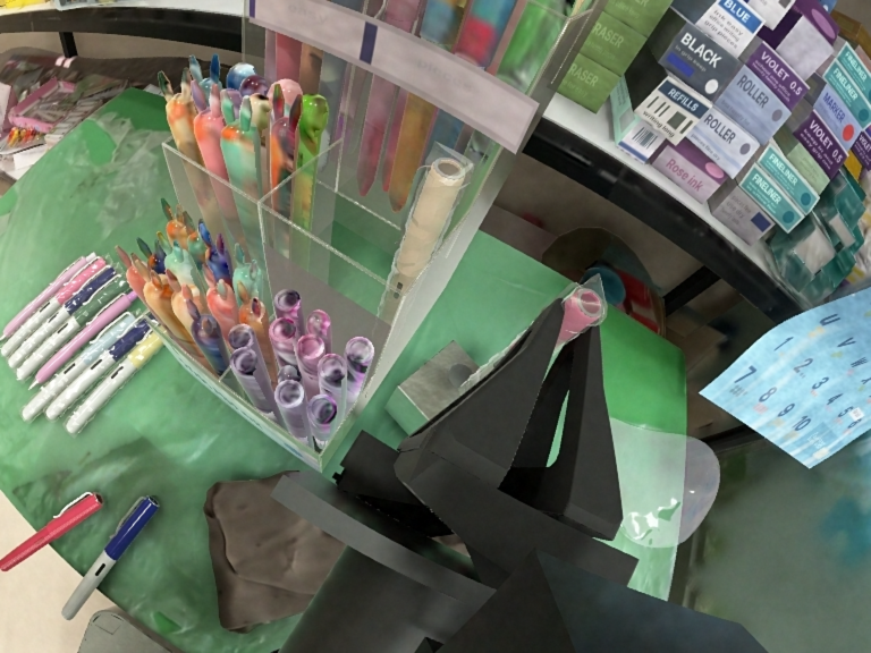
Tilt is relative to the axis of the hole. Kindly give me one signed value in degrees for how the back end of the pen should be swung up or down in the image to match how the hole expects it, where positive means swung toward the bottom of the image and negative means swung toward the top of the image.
-4.4°
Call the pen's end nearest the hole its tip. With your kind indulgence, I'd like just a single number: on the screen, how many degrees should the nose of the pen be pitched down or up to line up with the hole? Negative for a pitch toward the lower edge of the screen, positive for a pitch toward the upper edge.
-4.4°
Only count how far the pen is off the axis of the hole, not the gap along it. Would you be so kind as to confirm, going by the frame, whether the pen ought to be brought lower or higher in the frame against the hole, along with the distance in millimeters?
Higher, 11.0 mm
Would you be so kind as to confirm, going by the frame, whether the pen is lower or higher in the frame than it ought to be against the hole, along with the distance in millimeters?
Lower, 11.0 mm
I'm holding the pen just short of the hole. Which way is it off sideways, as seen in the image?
Right.
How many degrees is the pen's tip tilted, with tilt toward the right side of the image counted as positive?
2.7°
